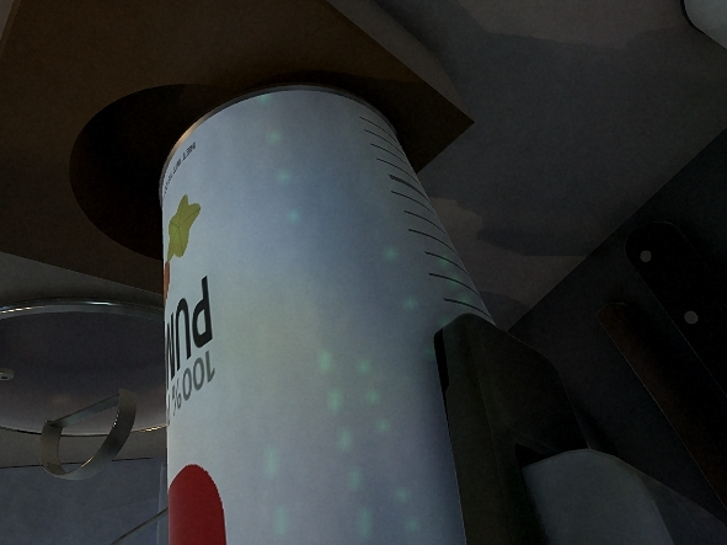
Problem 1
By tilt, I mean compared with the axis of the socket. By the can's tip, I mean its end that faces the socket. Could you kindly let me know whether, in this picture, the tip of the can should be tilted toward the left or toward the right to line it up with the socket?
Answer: The tip should be tilted toward the right.
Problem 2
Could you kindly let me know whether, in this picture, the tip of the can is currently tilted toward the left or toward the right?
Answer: The tip is tilted toward the left.
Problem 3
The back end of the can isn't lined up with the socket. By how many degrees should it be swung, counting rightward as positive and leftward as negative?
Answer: -4°
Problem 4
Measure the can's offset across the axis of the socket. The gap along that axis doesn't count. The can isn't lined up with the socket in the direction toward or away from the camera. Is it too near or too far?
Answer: Too near
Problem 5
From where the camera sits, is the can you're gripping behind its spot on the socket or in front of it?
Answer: In front
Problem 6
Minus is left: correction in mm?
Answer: -26.3 mm
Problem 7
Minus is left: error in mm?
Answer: 26.3 mm
